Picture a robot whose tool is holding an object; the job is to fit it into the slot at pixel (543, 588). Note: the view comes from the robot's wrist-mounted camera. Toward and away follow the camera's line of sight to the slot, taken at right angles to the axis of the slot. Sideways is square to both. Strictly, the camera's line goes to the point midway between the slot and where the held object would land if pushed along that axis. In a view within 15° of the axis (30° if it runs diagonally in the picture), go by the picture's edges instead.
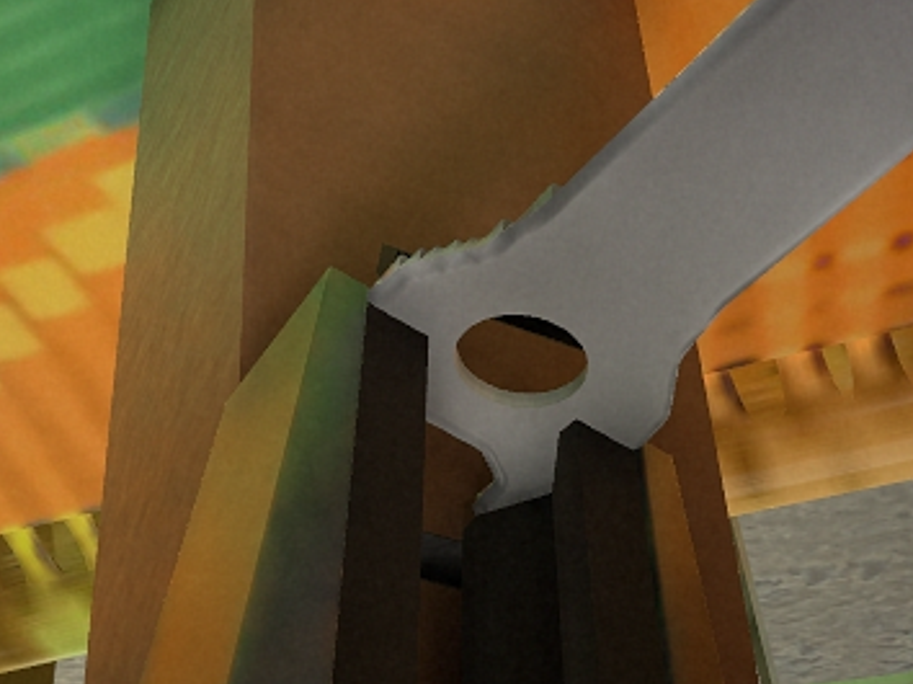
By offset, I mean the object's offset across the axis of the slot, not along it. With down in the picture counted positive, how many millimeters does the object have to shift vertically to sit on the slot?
20.6 mm
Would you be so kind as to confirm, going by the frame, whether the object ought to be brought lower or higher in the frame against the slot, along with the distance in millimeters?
Lower, 20.6 mm
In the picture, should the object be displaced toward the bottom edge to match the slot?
Yes
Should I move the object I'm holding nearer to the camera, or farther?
I should move it farther.
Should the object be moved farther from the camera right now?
Yes
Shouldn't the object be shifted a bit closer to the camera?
No
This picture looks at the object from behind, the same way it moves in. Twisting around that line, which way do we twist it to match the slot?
Counterclockwise.
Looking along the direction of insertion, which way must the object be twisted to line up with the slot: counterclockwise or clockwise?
counterclockwise
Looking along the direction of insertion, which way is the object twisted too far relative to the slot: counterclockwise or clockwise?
clockwise
